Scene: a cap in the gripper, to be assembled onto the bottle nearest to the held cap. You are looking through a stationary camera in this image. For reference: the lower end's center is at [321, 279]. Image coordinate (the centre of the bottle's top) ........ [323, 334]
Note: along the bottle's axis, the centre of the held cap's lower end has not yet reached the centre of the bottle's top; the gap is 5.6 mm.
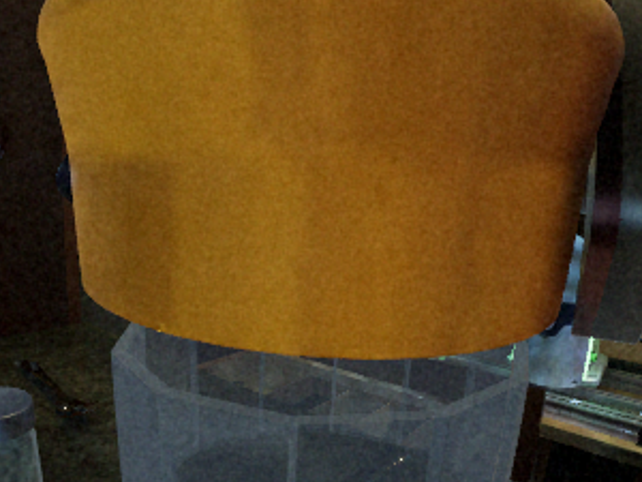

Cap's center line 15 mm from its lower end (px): [328, 121]
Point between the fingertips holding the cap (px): [312, 284]
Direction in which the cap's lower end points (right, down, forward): [-0.02, 0.98, 0.20]
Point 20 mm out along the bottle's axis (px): [327, 128]
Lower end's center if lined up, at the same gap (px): [325, 279]
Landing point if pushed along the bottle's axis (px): [320, 334]
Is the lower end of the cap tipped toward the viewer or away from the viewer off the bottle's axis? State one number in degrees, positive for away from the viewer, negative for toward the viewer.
2
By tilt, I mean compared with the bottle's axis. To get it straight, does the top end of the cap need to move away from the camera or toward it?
Away
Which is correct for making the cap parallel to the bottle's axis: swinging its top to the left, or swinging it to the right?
Left
